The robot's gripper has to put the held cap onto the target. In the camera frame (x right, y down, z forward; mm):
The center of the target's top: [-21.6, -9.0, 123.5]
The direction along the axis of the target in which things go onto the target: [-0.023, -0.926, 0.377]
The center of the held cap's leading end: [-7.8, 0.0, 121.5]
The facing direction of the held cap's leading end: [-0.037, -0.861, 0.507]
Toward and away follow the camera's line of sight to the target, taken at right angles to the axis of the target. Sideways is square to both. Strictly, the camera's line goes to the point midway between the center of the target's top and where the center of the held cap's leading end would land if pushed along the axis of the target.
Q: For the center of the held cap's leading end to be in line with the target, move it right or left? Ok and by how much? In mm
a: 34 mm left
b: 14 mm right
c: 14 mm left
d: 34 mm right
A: c
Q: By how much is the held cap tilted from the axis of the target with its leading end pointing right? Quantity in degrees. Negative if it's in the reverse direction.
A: 0.2
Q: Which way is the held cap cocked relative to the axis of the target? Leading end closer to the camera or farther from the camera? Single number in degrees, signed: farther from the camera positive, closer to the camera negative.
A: 8.4
